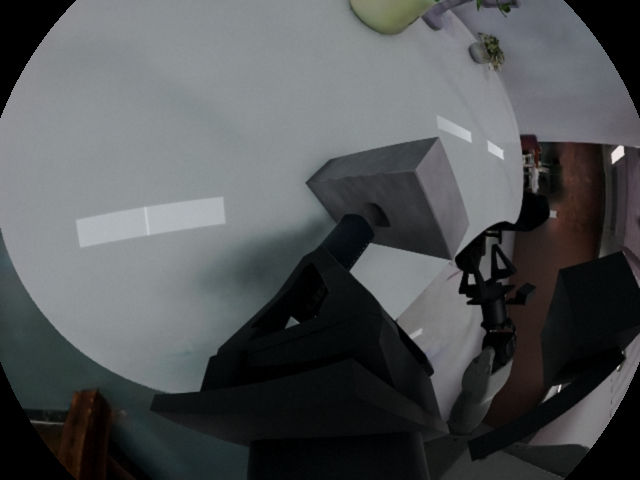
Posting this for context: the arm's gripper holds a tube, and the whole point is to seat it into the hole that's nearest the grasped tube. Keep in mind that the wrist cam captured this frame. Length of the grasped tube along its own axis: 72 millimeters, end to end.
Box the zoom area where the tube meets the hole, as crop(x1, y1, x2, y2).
crop(260, 190, 410, 340)
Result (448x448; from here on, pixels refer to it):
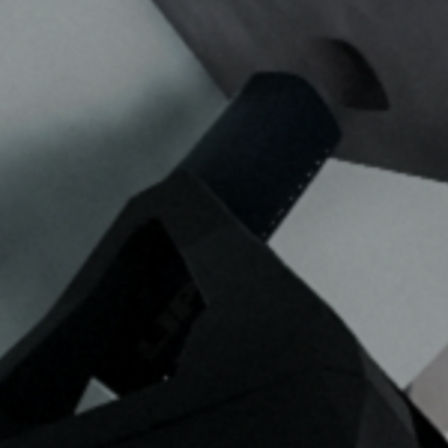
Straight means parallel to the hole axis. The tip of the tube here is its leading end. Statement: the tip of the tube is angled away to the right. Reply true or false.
false
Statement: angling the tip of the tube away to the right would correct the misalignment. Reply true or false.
true
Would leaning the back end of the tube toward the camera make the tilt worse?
Yes
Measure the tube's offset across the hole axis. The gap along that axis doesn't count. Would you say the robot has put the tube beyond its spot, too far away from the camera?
Yes
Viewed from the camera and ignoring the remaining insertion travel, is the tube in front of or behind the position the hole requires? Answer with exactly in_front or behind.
behind
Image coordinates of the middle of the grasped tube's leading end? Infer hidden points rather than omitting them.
[299, 106]
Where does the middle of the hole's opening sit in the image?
[344, 75]
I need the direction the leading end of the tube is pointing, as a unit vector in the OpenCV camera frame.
[0.60, -0.72, 0.35]
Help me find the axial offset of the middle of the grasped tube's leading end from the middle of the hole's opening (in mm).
11
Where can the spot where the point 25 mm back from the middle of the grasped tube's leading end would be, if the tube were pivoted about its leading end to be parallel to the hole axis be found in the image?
[229, 191]
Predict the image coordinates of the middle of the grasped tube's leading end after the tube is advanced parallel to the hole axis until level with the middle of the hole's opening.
[326, 72]
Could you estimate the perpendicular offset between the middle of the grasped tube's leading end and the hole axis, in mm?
5
